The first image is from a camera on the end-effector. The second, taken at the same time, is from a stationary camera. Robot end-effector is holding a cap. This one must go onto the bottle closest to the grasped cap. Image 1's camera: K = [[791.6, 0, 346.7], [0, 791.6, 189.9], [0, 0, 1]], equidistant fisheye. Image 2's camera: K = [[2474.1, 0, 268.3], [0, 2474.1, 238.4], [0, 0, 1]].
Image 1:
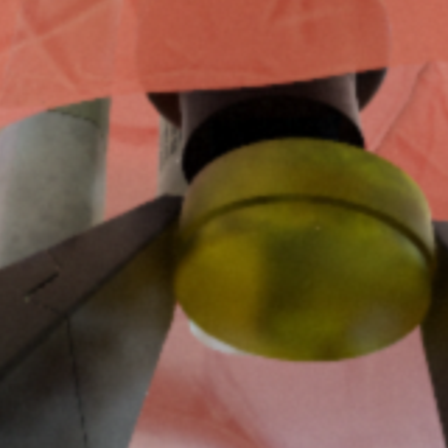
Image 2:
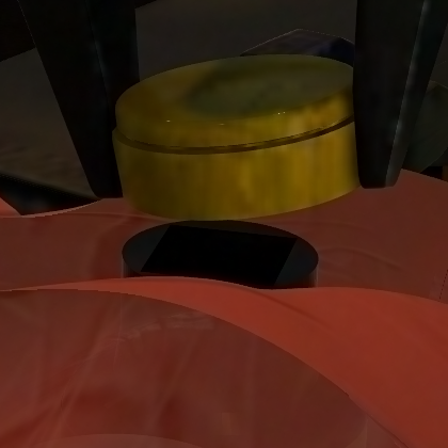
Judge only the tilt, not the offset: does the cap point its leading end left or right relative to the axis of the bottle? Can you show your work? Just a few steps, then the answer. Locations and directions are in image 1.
Leading end at (306, 224)
10 mm back along its center line: (302, 277)
If it were straight, that would be at (313, 277)
The difference has a component of 10.5 px left
At about 6.61 px/mm, that's 10.5 / 6.61 = 1.6 mm
Its tail end leans asin(1.6 / 10) = 9° that way, so its leading end points right
Final answer: Right

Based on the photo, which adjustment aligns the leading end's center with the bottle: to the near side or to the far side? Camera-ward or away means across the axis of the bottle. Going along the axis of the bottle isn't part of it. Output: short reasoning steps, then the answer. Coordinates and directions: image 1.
Image 1: leading end at (306, 224), bottle at (274, 161)
Image 2: leading end at (248, 178), bottle at (220, 254)
Let g be the gap along the axis, d the offset away from image 1's camera, and s the offset to the right in image 1
s ≈ 4.0 mm
In image 1 it looks 10.5 mm out along the axis: 0.76 g + 0.65 d - 0.01 s = 10.5
In image 2 it looks 12.0 mm out along the axis: 0.93 g - 0.37 d - 0.03 s = 12.0
Solving: g = 13.3 mm, d = 0.7 mm
Final answer: Near side

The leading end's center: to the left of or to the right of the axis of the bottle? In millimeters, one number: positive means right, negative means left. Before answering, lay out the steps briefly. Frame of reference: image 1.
Leading end at (306, 224), bottle at (274, 161)
Gap along the axis ≈ 13.3 mm
Pushed straight on, it lands at (297, 161)
Its miss has a component of 23.4 px right
Scale that way ≈ 5.93 px/mm
Offset = 23.4 / 5.93 = 3.9 mm
Final answer: 3.9

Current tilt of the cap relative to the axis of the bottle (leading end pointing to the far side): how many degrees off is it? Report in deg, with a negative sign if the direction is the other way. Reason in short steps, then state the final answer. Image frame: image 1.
If it were straight, the cap would be seen about 54° from end-on
It's seen about 52° from end-on
Its tail end leans 54 - 52 = 2° to the near side, so its leading end points to the far side
Final answer: 2
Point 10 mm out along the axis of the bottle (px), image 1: (279, 208)
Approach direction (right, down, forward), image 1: [-0.14, -0.77, 0.62]
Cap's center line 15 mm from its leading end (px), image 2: (237, 86)
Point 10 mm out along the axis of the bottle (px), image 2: (222, 194)
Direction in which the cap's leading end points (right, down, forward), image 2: [0.11, 0.94, 0.32]
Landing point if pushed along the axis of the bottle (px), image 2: (244, 257)

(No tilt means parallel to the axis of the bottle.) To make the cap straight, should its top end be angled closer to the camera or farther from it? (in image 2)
It should be angled closer to the camera.

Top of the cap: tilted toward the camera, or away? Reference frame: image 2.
Away
